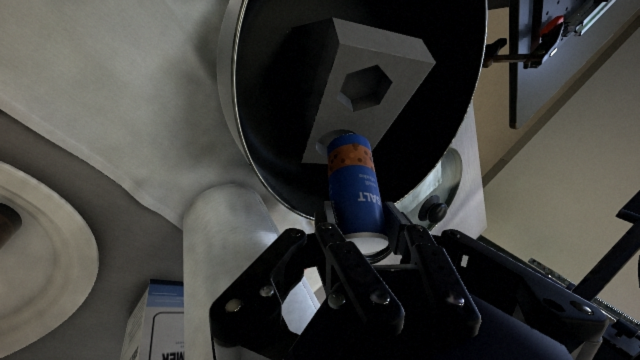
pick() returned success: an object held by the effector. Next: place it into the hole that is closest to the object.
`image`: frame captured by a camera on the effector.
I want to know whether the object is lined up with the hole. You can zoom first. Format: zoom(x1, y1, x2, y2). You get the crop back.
zoom(240, 70, 460, 290)
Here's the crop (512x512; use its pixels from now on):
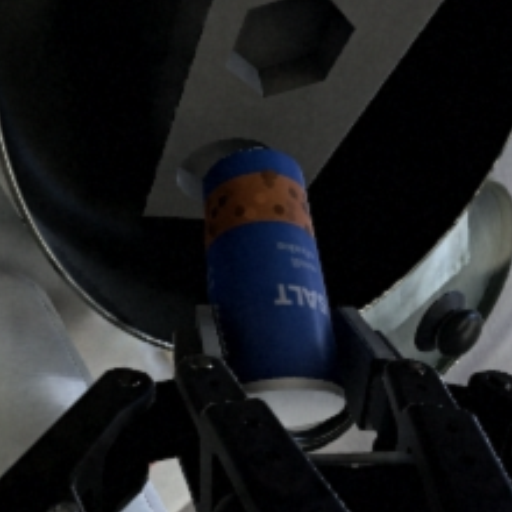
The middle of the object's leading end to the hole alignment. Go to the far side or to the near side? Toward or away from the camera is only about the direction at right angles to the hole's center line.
Far side
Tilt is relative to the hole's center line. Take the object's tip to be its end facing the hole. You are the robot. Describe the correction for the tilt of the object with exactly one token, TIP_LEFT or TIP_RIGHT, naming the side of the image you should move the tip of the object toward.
TIP_LEFT
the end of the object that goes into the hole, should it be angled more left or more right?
left
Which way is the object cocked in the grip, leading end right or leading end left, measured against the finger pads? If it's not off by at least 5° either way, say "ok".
ok
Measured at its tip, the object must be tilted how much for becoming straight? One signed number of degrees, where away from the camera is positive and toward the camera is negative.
-5°
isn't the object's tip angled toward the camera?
no
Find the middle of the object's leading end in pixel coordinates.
(251, 182)
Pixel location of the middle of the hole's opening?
(226, 173)
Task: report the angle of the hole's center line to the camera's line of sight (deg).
52
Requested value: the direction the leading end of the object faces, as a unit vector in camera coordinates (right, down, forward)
[-0.02, -0.83, 0.55]
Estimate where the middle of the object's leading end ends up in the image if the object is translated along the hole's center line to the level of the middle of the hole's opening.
(242, 140)
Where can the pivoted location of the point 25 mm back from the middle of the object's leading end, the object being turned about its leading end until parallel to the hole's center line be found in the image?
(264, 236)
